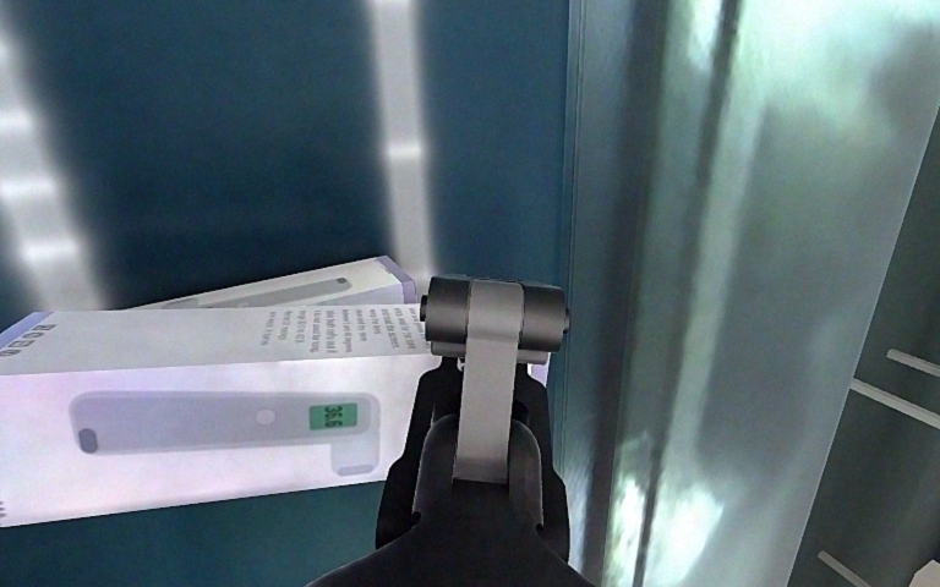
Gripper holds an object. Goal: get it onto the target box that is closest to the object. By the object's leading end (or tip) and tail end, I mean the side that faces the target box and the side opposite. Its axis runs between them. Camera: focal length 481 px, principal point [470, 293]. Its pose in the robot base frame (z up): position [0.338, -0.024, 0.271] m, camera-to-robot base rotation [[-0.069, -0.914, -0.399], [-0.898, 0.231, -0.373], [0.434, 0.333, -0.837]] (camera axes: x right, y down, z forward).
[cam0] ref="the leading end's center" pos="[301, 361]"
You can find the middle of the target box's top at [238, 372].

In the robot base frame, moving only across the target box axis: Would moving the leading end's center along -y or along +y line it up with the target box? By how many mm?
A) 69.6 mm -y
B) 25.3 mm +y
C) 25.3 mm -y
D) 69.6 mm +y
B

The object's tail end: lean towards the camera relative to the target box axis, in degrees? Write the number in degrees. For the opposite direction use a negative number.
2.3

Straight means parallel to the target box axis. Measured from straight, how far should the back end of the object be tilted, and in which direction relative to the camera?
2.3°, away from the camera

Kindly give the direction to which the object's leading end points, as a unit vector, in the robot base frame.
[-0.05, -0.17, -0.98]

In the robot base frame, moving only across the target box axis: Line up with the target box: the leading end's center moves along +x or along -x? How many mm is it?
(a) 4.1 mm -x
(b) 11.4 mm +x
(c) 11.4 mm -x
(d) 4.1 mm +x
c

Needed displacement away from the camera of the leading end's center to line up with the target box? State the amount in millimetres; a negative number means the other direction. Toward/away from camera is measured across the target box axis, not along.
13.3

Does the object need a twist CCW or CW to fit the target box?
It needs a 9.7° twist CCW.

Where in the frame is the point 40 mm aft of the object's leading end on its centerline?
[295, 416]

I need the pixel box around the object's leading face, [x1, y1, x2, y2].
[30, 301, 506, 432]

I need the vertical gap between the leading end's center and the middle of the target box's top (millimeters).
26.9 mm

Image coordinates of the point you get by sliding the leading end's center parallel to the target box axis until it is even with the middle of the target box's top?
[292, 334]

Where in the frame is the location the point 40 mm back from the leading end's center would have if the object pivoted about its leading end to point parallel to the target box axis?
[317, 415]
